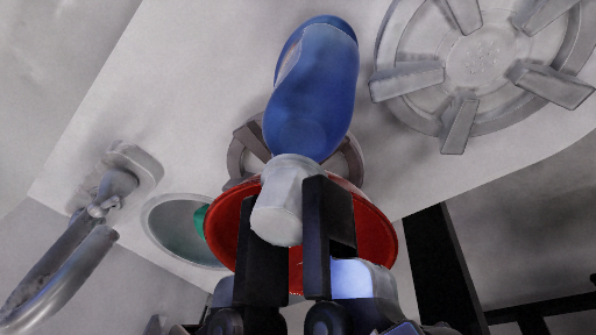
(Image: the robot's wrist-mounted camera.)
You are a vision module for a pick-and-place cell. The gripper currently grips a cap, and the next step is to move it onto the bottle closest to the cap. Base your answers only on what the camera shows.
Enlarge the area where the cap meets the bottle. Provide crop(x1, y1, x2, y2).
crop(220, 40, 440, 260)
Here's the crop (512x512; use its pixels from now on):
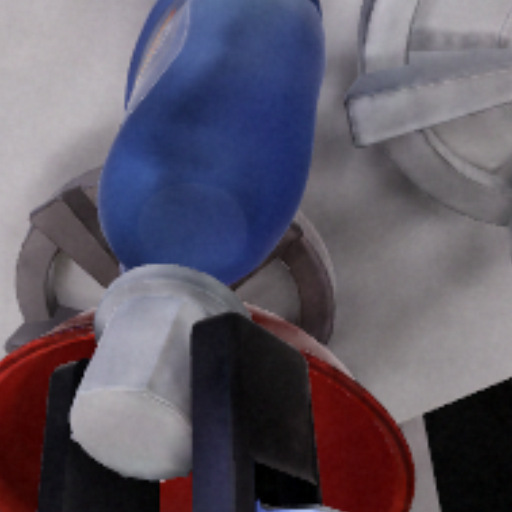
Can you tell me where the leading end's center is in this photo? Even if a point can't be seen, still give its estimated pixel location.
(177, 327)
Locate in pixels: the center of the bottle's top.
(190, 233)
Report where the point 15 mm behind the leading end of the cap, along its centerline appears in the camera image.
(151, 392)
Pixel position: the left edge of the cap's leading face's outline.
(101, 306)
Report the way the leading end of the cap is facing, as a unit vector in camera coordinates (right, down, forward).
[0.25, -0.60, 0.76]
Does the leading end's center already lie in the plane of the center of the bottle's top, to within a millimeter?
no
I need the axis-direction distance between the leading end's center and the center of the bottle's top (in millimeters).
33.5
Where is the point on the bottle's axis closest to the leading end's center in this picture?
(168, 347)
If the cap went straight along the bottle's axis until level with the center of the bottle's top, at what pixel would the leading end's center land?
(198, 213)
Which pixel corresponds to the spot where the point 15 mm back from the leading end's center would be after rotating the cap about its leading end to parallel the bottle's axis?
(164, 396)
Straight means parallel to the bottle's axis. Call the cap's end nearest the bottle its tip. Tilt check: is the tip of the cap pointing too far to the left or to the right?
right
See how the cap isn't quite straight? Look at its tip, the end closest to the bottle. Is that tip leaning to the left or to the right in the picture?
Right
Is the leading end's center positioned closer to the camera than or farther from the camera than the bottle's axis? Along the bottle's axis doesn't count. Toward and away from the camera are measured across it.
closer
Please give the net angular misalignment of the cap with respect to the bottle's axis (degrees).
8
